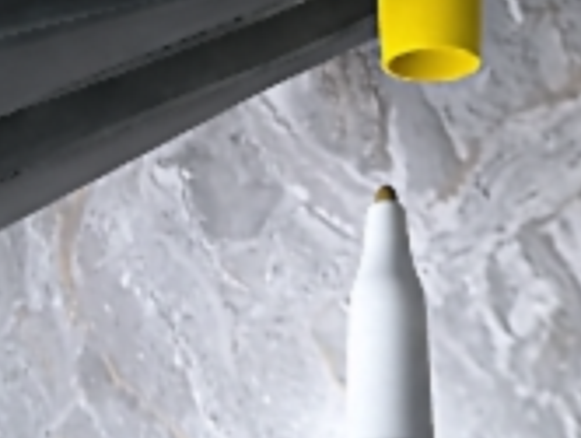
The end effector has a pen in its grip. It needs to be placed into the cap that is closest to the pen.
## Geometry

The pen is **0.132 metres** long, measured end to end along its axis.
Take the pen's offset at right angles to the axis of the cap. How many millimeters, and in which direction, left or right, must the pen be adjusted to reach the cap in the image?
5.2 mm, right
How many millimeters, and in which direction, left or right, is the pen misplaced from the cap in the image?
5.2 mm, left
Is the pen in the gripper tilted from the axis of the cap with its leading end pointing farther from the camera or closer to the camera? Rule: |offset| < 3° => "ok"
farther
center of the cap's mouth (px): (432, 65)
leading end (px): (386, 185)
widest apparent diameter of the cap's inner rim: 86 px
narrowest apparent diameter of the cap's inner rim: 31 px
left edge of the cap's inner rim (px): (388, 66)
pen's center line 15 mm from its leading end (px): (387, 315)
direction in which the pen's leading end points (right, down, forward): [0.01, -0.89, 0.46]
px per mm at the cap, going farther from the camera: 3.3
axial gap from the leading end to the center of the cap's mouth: 13.7 mm
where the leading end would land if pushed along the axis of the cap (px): (384, 65)
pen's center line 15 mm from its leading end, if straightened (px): (387, 324)
